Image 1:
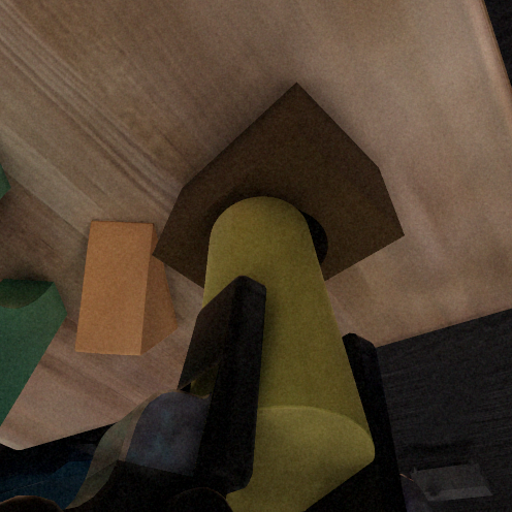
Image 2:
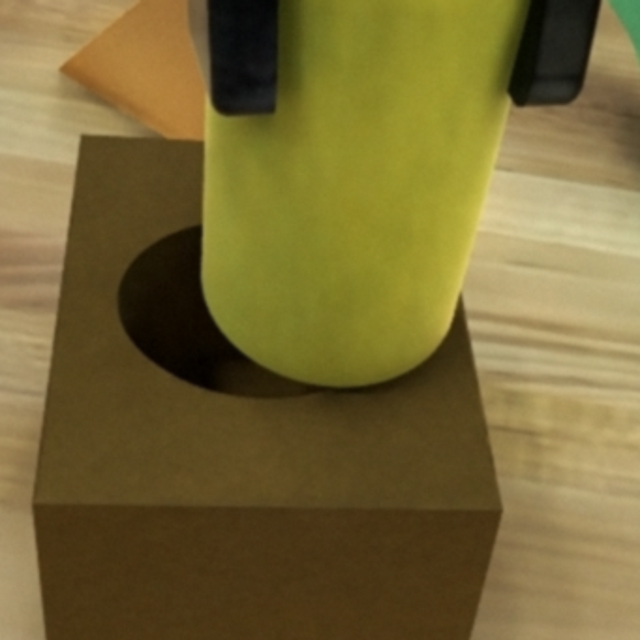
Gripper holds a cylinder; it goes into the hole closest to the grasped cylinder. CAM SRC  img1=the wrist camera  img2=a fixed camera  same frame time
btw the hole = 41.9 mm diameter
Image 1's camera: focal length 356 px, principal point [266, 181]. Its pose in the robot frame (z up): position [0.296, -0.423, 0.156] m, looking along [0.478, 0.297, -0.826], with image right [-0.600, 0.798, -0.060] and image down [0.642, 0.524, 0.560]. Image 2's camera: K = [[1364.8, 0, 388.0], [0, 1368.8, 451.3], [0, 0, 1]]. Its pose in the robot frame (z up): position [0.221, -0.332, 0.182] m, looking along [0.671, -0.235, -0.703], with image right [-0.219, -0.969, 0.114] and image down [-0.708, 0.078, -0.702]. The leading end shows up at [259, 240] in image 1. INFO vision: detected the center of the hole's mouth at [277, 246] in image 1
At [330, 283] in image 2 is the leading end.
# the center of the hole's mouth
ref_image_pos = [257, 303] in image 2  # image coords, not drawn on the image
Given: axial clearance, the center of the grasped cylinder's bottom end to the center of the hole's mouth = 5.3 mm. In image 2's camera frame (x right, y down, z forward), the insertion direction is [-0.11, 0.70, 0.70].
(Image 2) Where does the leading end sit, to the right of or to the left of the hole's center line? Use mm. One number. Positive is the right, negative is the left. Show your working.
Leading end at [330, 283], hole at [257, 303]
Gap along the axis ≈ 5.3 mm
Pushed straight in, it lands at [327, 311]
Its miss has a component of 71.0 px to the right
Scale that way ≈ 6.65 px/mm
Offset = 71.0 / 6.65 = 10.7 mm
Final answer: 10.7
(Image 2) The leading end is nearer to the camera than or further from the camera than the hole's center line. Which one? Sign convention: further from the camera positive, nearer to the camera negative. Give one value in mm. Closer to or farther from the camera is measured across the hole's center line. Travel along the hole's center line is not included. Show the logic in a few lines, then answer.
Image 2: leading end at [330, 283], hole at [257, 303]
Image 1: leading end at [259, 240], hole at [277, 246]
Let g be the gap along the axis, d the offset away from image 2's camera, and s the offset to the right in image 2
s ≈ 10.7 mm
In image 2 it looks 3.6 mm out along the axis: 0.78 g + 0.63 d - 0.02 s = 3.6
In image 1 it looks -6.7 mm across the axis (right is positive): -0.75 d - 0.66 s = -6.7
Solving: g = 5.3 mm, d = -0.5 mm
Final answer: -0.5
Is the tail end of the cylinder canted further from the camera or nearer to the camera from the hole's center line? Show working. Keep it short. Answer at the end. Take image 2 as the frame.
If it were straight, the cylinder would be seen about 52° from end-on
It's seen about 41° from end-on
Its tail end leans 52 - 41 = 11° nearer to the camera, so its leading end points further from the camera
Final answer: nearer
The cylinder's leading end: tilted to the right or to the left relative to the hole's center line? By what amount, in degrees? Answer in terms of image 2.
2 degrees left
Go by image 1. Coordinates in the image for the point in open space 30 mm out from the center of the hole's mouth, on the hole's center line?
[274, 310]
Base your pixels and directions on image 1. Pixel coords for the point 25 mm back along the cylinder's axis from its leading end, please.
[263, 285]
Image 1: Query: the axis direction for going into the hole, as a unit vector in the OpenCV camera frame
[0.06, -0.56, 0.83]
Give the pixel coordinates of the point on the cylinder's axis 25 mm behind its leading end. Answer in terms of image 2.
[351, 160]
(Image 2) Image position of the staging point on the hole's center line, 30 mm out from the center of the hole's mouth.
[267, 129]
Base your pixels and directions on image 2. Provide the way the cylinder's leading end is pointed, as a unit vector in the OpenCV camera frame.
[-0.14, 0.55, 0.82]
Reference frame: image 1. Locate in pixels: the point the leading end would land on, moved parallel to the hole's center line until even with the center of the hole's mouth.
[260, 230]
